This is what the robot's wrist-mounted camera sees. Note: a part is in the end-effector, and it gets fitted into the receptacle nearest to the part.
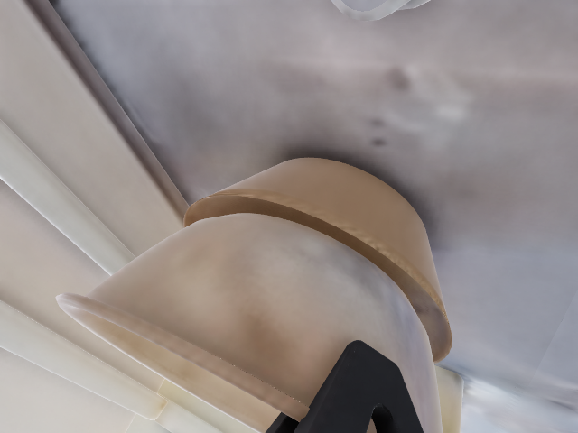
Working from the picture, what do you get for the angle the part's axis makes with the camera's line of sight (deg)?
67
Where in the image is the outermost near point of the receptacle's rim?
(338, 225)
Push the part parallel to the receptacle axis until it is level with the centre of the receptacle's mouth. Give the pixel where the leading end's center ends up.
(306, 281)
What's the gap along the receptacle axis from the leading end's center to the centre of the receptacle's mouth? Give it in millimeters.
3.0 mm
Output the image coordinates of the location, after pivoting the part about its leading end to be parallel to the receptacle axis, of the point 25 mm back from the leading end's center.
(277, 336)
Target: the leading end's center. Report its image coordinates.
(303, 286)
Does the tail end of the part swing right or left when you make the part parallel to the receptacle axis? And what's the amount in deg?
1 degree left
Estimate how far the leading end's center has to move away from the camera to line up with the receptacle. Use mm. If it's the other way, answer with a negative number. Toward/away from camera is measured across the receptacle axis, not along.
12.8
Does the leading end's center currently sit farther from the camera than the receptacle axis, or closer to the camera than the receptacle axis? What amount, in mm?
12.8 mm closer
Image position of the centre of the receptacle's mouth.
(304, 291)
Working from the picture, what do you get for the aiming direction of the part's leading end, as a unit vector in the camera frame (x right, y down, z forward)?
[0.43, -0.74, 0.52]
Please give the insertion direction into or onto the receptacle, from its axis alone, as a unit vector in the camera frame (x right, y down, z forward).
[0.45, -0.73, 0.51]
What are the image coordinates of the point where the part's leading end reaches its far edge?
(287, 317)
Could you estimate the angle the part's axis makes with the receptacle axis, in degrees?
1
